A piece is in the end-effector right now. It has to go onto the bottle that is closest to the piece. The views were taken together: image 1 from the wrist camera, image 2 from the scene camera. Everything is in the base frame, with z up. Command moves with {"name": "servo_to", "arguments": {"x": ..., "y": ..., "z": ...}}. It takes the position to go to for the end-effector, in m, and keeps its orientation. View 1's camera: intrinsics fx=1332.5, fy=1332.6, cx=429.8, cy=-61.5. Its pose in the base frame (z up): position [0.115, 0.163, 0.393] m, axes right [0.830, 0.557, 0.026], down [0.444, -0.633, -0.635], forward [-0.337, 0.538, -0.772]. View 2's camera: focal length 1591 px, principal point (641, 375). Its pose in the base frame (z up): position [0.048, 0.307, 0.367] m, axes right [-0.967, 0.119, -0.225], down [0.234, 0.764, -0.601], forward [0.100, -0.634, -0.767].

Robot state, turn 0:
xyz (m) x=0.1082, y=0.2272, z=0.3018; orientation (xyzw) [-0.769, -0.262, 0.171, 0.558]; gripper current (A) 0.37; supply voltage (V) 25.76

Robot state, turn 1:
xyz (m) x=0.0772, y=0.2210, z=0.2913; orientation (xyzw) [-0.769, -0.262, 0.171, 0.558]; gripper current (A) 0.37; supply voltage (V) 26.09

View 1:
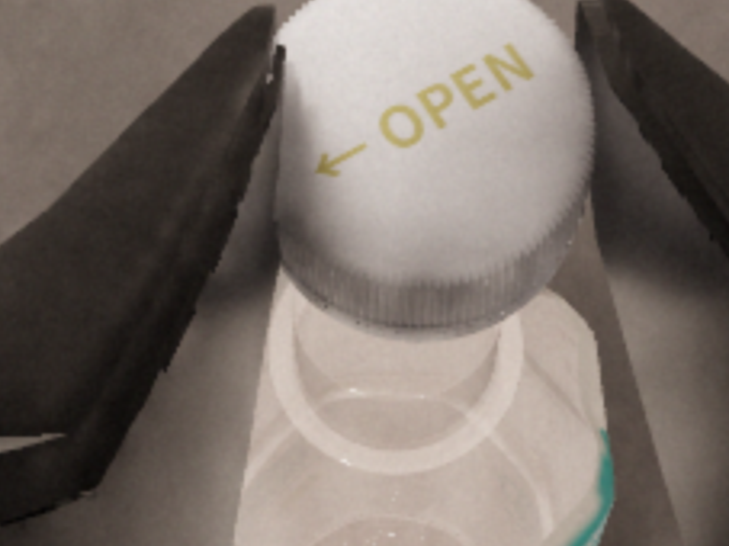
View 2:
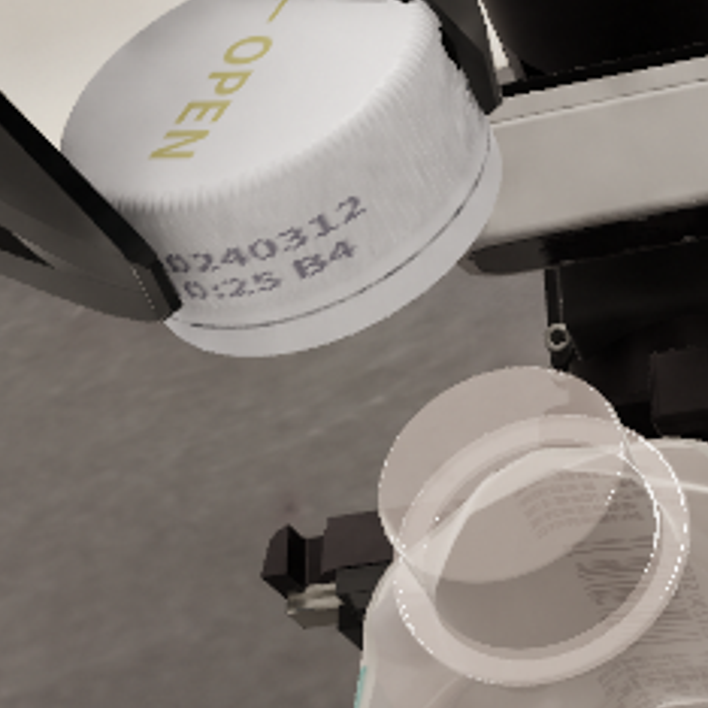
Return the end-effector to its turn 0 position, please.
{"name": "servo_to", "arguments": {"x": 0.1082, "y": 0.2272, "z": 0.3018}}
